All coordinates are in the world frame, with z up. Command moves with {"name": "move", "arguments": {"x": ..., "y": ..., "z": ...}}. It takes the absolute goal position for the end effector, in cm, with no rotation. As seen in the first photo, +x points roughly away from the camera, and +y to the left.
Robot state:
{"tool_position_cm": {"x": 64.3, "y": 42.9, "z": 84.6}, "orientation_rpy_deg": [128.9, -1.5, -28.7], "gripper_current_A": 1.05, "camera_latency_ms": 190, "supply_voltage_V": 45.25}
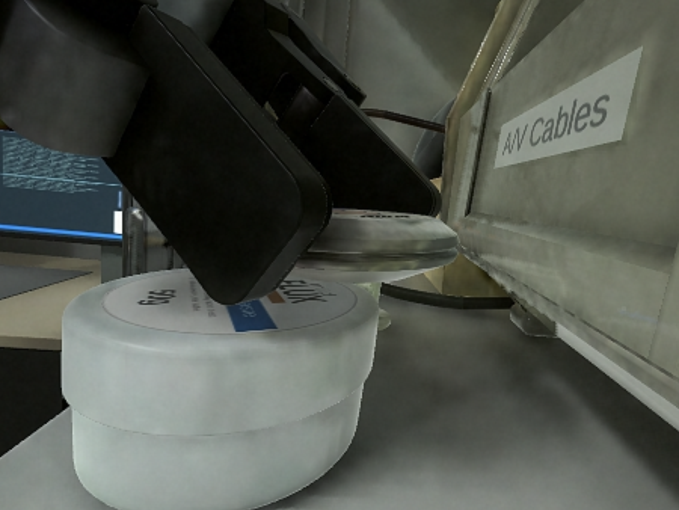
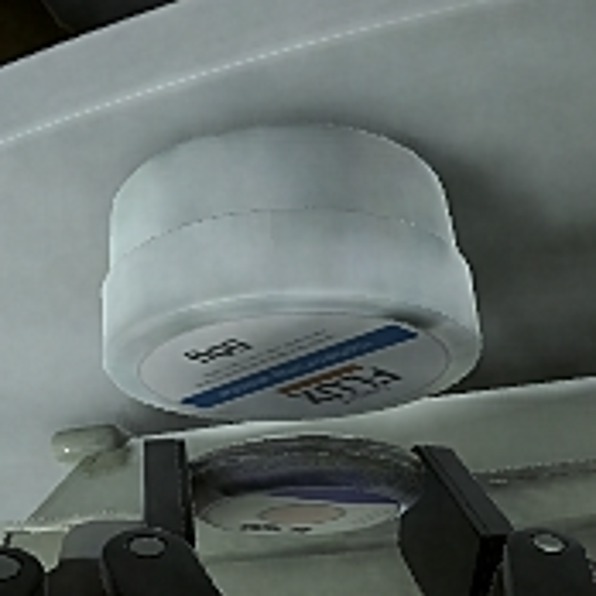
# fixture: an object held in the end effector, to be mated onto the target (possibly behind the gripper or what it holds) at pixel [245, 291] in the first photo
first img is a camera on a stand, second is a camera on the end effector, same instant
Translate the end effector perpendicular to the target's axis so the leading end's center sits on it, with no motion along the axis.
{"name": "move", "arguments": {"x": 65.0, "y": 44.9, "z": 84.6}}
